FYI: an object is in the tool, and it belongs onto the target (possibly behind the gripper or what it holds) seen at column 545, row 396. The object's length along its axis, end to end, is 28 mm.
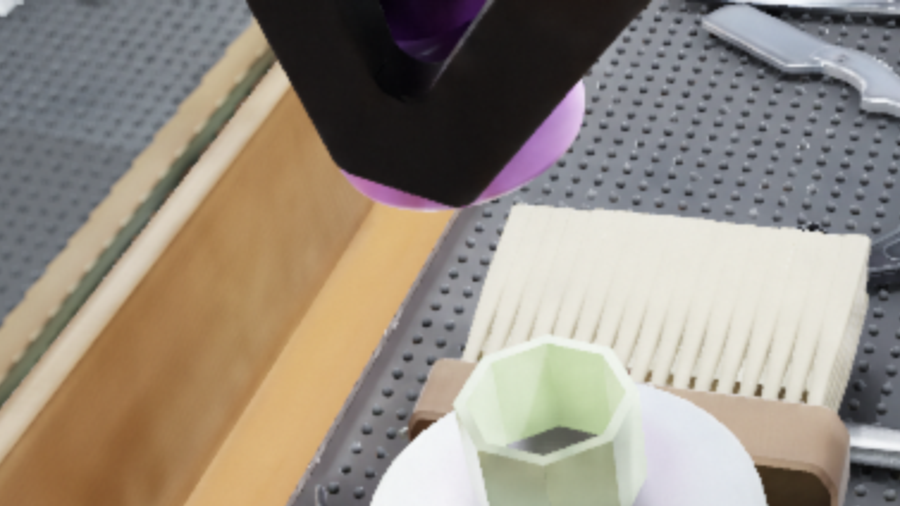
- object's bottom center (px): (461, 130)
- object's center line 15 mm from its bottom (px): (426, 12)
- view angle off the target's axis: 47 degrees
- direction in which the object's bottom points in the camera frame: [0.20, 0.66, 0.73]
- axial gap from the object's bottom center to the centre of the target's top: 34.4 mm
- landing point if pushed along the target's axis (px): (502, 365)
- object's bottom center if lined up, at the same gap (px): (510, 159)
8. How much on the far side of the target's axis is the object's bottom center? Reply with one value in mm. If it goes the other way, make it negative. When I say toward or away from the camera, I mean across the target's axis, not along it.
6.8
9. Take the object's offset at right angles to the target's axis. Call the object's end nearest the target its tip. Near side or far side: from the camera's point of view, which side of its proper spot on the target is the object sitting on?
Far side
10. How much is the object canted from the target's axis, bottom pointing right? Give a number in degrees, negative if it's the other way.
6
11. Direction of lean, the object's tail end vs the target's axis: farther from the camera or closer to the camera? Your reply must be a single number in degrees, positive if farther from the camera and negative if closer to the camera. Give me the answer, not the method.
-3
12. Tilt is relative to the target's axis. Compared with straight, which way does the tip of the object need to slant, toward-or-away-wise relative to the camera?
Toward the camera
